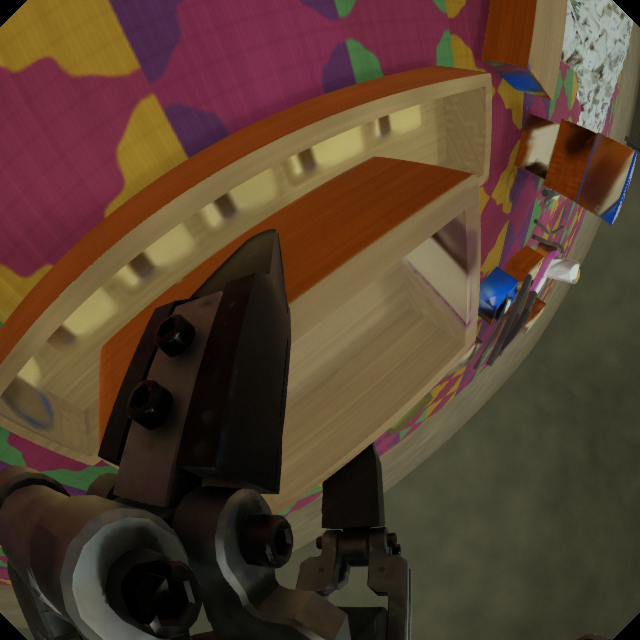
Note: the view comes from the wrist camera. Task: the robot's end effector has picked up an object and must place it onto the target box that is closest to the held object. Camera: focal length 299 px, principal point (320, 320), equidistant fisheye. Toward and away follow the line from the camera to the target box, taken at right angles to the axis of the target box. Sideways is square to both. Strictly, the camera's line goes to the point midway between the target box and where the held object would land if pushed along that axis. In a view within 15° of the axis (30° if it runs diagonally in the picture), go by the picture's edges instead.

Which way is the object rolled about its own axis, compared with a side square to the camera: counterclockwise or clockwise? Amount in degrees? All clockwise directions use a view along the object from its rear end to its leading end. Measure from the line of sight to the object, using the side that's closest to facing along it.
clockwise, 9°

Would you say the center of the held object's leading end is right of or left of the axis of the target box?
left

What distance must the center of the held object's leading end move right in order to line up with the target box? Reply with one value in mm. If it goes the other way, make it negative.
17.7

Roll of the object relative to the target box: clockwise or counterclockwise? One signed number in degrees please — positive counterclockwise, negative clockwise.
0

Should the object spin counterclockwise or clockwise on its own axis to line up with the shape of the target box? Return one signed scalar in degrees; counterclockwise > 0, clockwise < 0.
0

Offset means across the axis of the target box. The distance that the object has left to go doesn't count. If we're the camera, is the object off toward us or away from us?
away from us

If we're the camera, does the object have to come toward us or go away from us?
toward us

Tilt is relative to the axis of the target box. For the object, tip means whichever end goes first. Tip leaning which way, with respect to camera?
Away from the camera.

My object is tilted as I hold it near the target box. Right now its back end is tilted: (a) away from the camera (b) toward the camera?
b

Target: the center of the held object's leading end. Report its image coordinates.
(291, 320)

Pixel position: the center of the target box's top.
(284, 243)

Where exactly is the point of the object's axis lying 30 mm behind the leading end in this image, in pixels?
(340, 370)

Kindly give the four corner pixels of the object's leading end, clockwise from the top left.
(97, 350), (377, 153), (411, 302), (231, 446)

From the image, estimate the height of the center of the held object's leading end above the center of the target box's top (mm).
22.7 mm

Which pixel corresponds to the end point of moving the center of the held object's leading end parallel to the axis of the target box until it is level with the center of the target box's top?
(264, 287)

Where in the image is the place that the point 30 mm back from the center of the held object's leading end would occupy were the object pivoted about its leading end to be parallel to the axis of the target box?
(342, 379)
